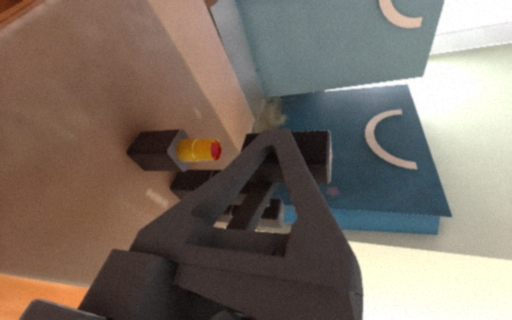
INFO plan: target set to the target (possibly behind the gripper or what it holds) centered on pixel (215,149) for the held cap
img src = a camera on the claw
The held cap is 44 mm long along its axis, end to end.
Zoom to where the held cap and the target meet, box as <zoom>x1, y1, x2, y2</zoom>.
<zoom>190, 70, 370, 250</zoom>
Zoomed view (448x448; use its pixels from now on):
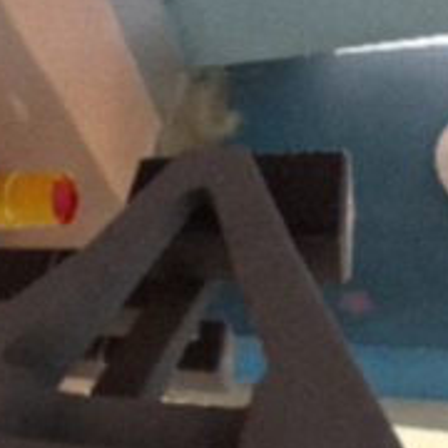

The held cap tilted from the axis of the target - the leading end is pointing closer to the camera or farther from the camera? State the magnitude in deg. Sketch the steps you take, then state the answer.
If it were straight, the held cap would be seen about 67° from end-on
It's seen about 67° from end-on
Its rear end leans 67 - 67 = 0°
So: 0°

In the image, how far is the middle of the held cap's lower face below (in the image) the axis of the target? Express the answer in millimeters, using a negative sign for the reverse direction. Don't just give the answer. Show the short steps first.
Leading end at (145, 217), target at (64, 198)
Gap along the axis ≈ 21.2 mm
Pushed straight on, it lands at (64, 218)
Its miss has a component of 20.6 px down in the image
Scale that way ≈ 4.17 px/mm
Offset = 20.6 / 4.17 = 4.9 mm
So: 4.9
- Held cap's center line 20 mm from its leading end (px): (232, 218)
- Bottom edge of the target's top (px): (65, 225)
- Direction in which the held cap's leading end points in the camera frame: [-0.93, -0.01, 0.36]
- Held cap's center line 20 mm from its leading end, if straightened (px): (232, 217)
